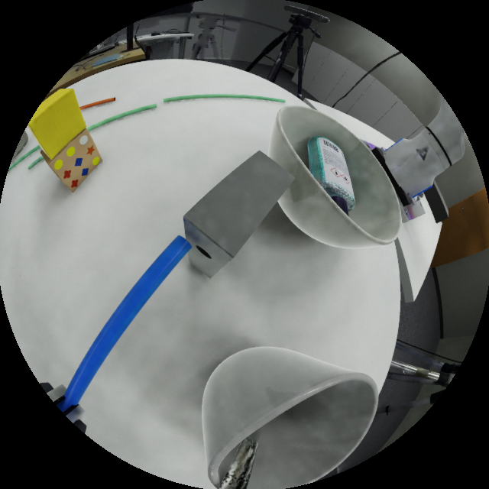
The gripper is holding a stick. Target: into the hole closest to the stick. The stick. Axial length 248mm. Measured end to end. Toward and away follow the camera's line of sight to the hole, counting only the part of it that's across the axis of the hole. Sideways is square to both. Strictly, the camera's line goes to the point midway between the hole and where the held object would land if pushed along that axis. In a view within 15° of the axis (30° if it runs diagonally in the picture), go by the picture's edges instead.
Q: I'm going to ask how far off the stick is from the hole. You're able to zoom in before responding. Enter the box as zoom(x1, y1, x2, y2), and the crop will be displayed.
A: zoom(140, 190, 250, 300)
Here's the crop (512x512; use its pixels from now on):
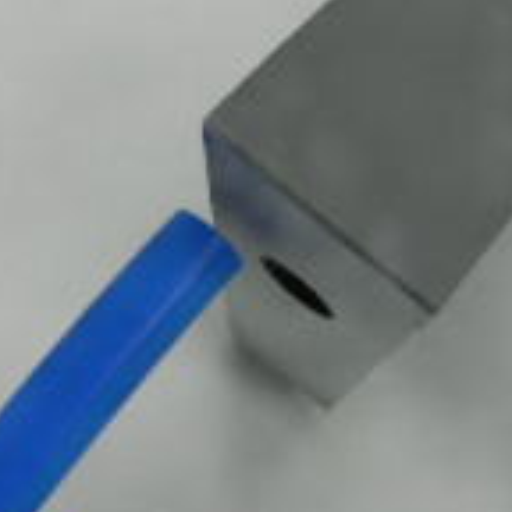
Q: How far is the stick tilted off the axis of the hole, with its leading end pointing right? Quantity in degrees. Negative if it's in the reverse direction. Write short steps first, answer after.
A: Leading end at (210, 237)
20 mm back along its center line: (63, 402)
If it were straight, that would be at (67, 404)
The difference has a component of 3.5 px left
At about 11.42 px/mm, that's 3.5 / 11.42 = 0.3 mm
Its rear end leans asin(0.3 / 20) = 1° that way, so its leading end points right
Final answer: 1
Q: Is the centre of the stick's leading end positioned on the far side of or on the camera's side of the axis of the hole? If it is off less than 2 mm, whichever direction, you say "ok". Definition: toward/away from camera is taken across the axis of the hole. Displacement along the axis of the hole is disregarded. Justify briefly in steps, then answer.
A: Leading end at (210, 237), hole at (296, 288)
Gap along the axis ≈ 3.3 mm
Pushed straight in, it lands at (233, 211)
Its miss has a component of 14.7 px towards the camera
Scale that way ≈ 2.29 px/mm
Offset = 14.7 / 2.29 = 6.4 mm
Final answer: Camera's side
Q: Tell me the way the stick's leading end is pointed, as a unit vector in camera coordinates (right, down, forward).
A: [0.55, -0.71, 0.44]
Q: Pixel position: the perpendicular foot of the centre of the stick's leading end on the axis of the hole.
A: (275, 312)
